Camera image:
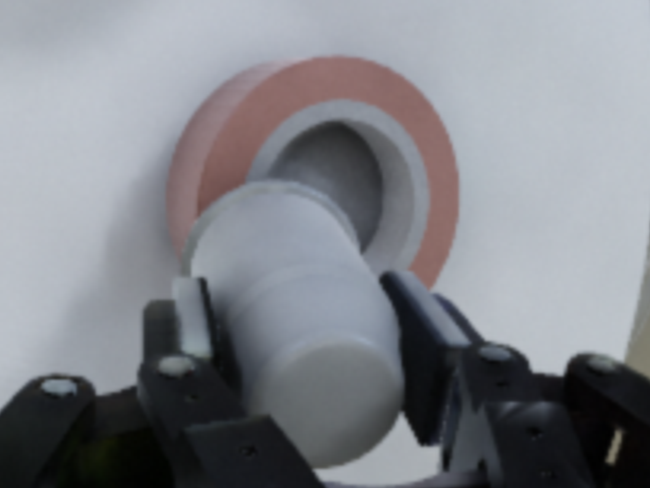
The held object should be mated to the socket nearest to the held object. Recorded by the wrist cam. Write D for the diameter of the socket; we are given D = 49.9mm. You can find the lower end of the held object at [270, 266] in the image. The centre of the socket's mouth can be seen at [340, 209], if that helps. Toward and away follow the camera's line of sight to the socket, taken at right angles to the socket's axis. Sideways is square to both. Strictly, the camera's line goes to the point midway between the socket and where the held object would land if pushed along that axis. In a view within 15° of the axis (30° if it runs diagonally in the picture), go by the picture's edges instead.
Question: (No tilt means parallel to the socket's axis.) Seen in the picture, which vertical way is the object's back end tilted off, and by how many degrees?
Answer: Down, 12.4°

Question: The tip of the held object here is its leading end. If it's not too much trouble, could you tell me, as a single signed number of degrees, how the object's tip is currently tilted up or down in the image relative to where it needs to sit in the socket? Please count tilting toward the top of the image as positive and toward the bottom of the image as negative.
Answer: +12.4°

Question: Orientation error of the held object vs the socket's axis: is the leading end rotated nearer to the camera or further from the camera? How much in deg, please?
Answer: further, 10.9 degrees

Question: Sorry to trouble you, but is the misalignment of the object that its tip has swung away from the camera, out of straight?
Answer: Yes

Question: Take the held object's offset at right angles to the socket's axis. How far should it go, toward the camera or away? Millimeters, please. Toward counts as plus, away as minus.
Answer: -18 mm

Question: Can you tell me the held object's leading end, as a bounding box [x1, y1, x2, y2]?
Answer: [180, 178, 357, 347]

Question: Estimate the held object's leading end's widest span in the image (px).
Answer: 179 px

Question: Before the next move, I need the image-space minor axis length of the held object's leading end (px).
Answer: 165 px

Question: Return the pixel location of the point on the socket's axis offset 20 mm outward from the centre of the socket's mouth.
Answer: [378, 221]

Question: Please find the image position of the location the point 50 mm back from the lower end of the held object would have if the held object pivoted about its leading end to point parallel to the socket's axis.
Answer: [369, 320]
